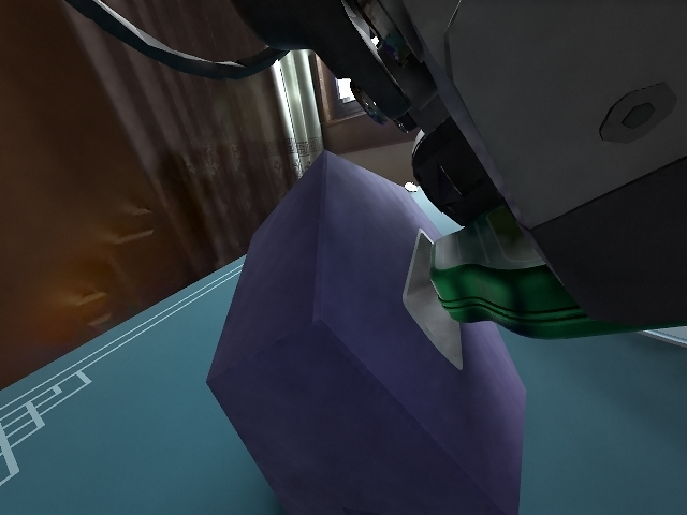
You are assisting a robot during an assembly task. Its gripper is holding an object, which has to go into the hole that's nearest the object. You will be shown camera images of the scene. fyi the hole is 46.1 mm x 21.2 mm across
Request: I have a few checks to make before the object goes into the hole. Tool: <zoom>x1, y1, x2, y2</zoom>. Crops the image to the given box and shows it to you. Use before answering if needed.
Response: <zoom>350, 180, 570, 400</zoom>
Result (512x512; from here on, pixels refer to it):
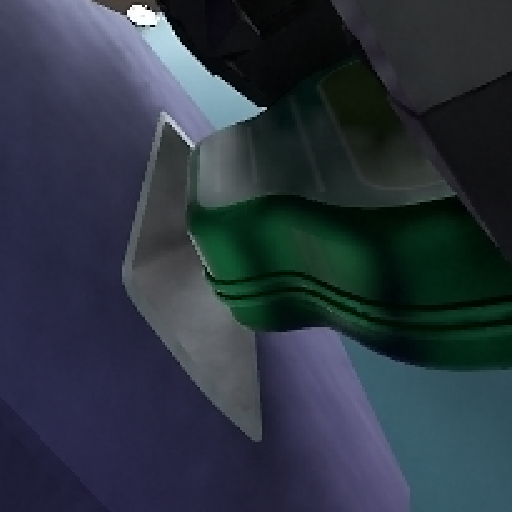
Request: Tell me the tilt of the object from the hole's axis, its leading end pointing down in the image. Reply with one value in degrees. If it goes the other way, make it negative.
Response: -11
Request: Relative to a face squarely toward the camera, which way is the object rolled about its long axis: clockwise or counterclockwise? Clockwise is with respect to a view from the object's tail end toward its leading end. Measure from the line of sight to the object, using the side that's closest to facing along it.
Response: Counterclockwise
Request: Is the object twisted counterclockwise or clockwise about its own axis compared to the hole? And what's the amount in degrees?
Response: 2° counterclockwise
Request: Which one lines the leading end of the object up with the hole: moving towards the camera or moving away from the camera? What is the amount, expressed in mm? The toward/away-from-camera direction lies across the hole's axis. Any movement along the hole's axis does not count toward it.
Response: 0.9 mm away
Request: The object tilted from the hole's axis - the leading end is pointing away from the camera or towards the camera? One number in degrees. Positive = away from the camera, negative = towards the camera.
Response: -6
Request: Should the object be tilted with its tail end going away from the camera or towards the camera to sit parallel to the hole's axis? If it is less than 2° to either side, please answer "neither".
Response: Towards
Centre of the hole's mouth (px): (200, 236)
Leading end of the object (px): (202, 233)
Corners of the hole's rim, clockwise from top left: (165, 115), (241, 209), (256, 433), (127, 285)
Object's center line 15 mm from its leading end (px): (329, 200)
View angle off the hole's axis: 71°
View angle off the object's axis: 77°
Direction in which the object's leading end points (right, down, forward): [-0.79, 0.32, 0.52]
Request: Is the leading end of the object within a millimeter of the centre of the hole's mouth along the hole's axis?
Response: Yes
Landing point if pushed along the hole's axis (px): (197, 236)
